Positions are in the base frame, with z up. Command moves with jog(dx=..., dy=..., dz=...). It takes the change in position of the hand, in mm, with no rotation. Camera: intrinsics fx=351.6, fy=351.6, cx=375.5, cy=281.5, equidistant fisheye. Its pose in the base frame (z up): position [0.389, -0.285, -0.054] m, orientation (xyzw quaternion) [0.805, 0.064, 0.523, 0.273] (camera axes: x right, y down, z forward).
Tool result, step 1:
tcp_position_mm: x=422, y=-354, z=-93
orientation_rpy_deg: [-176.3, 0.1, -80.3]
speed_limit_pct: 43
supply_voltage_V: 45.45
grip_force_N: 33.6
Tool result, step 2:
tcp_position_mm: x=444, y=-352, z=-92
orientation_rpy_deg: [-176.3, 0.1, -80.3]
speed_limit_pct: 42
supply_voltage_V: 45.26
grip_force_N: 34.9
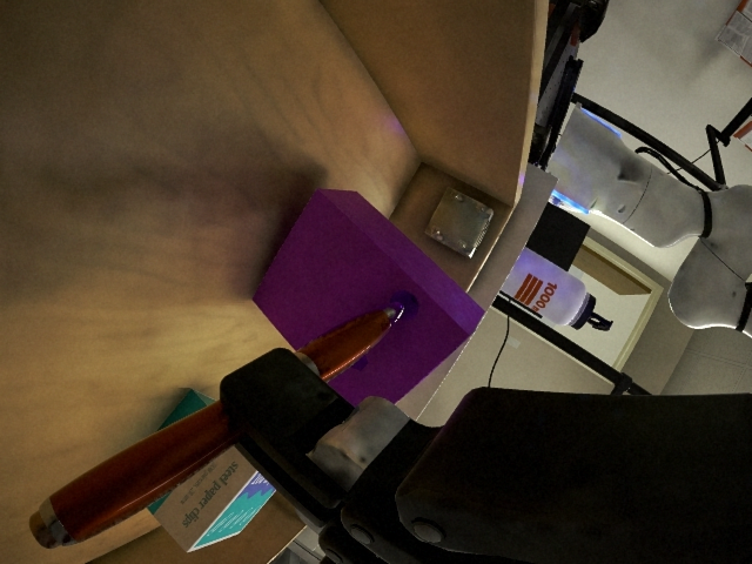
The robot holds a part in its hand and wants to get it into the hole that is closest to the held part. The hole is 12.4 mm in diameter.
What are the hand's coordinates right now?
x=444, y=-352, z=-92
